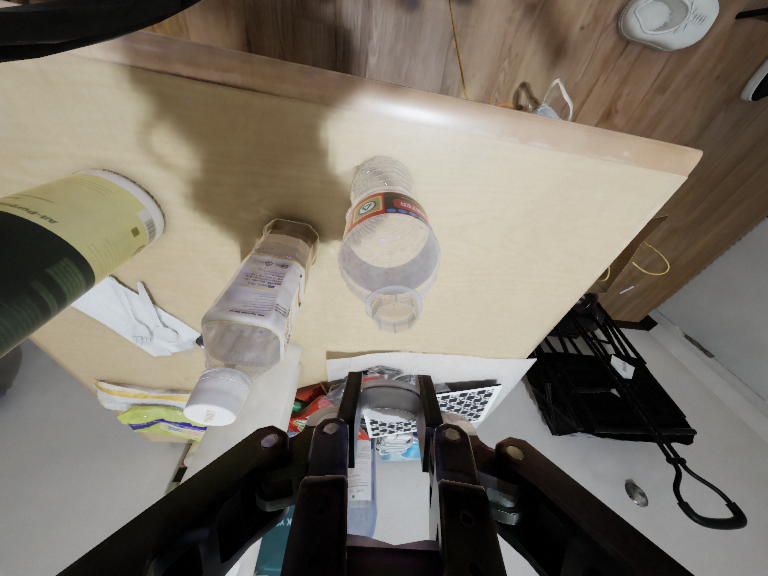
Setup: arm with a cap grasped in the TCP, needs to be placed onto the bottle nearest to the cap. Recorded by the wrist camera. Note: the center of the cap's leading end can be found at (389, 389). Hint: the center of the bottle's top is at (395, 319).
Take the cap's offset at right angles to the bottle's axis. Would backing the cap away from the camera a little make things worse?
Yes
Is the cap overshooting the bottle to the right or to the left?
left
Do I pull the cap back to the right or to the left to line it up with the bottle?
right
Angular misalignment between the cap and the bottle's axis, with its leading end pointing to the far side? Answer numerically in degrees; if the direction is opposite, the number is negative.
-7
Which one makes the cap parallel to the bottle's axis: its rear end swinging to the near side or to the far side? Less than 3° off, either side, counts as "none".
Near side
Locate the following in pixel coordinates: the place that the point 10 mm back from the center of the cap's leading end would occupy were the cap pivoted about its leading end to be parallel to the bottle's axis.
(390, 410)
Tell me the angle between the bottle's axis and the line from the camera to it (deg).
47
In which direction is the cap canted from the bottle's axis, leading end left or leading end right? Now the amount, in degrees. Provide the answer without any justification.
5° right
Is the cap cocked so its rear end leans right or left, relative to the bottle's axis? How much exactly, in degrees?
5° left
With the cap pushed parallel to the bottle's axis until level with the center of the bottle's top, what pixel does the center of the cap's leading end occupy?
(387, 343)
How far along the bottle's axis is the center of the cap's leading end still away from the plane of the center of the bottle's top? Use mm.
27 mm
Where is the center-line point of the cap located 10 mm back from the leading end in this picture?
(388, 411)
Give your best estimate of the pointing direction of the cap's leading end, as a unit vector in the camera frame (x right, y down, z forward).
[0.04, -0.74, 0.67]
